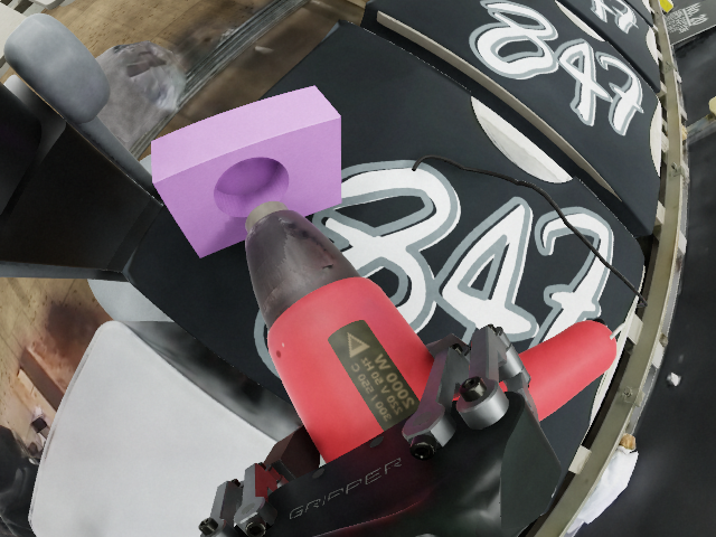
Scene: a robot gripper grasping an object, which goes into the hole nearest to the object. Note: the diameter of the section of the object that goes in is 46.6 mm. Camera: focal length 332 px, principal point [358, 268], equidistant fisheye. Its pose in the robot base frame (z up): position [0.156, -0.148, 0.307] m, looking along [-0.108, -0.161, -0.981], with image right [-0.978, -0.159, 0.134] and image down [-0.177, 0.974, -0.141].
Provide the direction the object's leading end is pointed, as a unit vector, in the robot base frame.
[0.59, -0.71, -0.39]
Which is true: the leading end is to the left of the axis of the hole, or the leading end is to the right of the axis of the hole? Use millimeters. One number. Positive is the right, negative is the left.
1.9
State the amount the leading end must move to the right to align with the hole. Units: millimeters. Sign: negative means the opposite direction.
-1.9
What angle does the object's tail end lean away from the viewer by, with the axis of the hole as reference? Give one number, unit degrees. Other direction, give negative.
-1.4
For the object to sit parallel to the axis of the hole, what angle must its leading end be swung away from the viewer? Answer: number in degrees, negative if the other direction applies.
-1.4
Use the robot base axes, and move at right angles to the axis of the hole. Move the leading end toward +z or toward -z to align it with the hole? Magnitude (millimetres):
16.1 mm +z
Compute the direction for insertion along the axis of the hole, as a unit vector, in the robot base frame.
[0.53, -0.76, -0.37]
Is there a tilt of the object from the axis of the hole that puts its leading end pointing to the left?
yes
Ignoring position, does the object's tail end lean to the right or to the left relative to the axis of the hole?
right
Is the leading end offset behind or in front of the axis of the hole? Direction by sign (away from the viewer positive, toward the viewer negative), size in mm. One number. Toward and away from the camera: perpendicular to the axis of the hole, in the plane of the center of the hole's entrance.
17.3
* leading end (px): [266, 218]
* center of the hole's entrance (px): [252, 189]
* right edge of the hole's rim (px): [288, 174]
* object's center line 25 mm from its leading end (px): [280, 244]
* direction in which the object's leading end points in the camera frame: [-0.52, -0.74, 0.43]
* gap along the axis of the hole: 14.5 mm
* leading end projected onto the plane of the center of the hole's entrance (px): [260, 204]
